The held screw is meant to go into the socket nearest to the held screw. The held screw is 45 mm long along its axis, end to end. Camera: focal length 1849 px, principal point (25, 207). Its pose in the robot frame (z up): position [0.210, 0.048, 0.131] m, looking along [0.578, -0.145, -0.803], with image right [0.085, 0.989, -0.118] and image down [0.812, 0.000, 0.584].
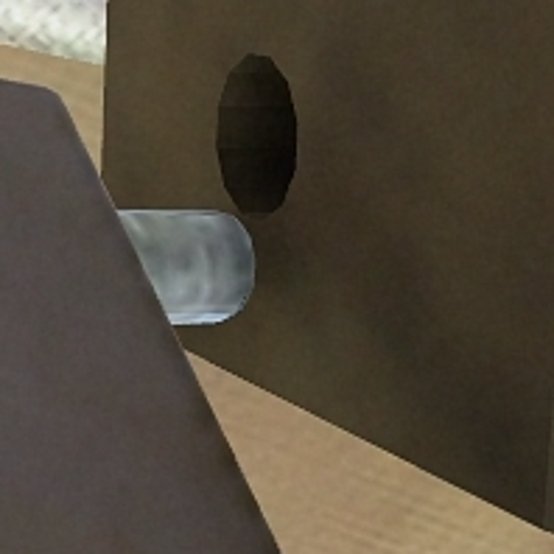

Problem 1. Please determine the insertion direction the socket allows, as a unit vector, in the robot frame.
[0.27, 0.86, -0.43]

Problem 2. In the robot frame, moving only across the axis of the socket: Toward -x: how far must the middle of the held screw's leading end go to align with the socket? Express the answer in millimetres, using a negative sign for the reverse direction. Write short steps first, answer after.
Move toward the bottom of the picture ≈ -5.5 mm, along [0.81, 0.04, 0.58]
Move away from the viewer ≈ 0.3 mm, along [0.52, -0.50, -0.69]
x: -5.5 × 0.81 + 0.3 × 0.52 = -4.3 mm
Answer: 4.3

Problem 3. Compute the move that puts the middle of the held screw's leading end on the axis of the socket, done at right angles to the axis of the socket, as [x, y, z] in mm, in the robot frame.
[-4.3, -0.4, -3.4]

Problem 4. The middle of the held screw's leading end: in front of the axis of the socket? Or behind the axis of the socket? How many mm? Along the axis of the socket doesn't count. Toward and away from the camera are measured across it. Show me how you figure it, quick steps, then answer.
Leading end at (226, 265), socket at (255, 136)
Gap along the axis ≈ 1.8 mm
Pushed straight in, it lands at (263, 263)
Its miss has a component of 3.6 px toward the viewer
Scale that way ≈ 11.4 px/mm
Offset = 3.6 / 11.4 = 0.3 mm
Answer: In front, 0.3 mm

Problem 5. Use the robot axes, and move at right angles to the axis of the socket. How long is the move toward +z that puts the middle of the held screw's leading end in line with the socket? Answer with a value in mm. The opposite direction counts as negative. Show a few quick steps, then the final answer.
Move toward the bottom of the picture ≈ -5.5 mm, along [0.81, 0.04, 0.58]
Move away from the viewer ≈ 0.3 mm, along [0.52, -0.50, -0.69]
z: -5.5 × 0.58 + 0.3 × -0.69 = -3.4 mm
Answer: -3.4

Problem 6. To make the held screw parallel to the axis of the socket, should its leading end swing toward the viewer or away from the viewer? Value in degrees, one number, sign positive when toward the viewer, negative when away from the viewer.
10

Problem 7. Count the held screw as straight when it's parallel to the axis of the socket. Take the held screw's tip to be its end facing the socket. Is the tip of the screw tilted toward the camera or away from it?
away
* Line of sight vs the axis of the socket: 61°
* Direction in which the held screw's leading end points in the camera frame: [0.85, 0.00, 0.53]
